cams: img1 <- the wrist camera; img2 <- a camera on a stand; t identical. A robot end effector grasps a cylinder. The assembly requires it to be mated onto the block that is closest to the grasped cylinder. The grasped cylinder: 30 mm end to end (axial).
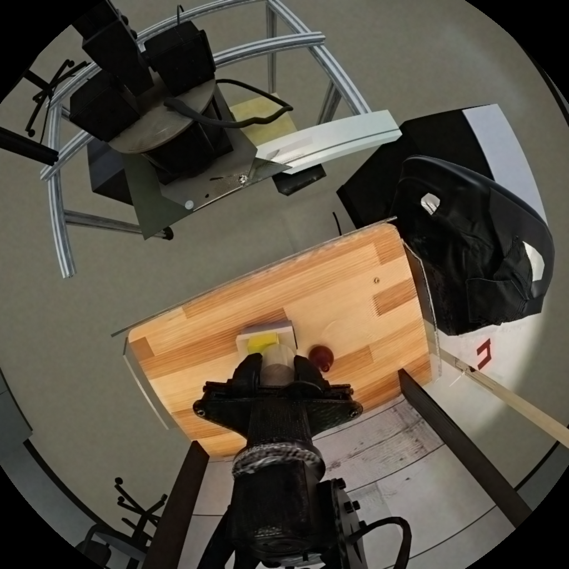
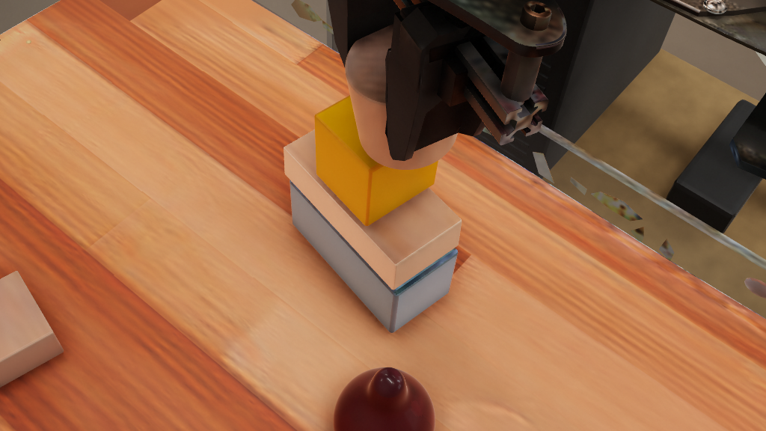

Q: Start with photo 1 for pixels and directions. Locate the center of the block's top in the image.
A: (265, 358)
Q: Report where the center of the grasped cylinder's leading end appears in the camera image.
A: (277, 357)
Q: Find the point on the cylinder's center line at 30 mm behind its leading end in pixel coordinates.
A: (277, 378)
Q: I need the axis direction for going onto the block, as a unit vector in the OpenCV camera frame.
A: [-0.04, -0.11, 0.99]
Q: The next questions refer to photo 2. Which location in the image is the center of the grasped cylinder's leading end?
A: (408, 129)
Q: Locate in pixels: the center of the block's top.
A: (379, 119)
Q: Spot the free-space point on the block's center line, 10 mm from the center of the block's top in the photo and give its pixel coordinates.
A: (380, 97)
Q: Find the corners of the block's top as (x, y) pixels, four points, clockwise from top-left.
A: (312, 113), (387, 72), (446, 126), (370, 172)
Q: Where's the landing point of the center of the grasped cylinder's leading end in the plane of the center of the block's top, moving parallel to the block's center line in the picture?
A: (407, 141)
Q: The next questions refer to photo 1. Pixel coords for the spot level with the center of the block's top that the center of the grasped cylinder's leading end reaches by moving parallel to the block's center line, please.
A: (277, 355)
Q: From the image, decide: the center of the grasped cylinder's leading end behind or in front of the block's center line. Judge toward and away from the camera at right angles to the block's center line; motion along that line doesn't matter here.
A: in front
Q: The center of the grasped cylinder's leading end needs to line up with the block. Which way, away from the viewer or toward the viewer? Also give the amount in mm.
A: away, 4.0 mm
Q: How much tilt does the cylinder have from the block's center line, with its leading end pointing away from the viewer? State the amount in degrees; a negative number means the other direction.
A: -9.5
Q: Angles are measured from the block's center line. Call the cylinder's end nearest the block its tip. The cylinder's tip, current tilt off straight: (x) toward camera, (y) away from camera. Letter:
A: x
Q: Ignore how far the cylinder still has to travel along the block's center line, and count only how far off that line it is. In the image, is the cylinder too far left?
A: No
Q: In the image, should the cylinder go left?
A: Yes
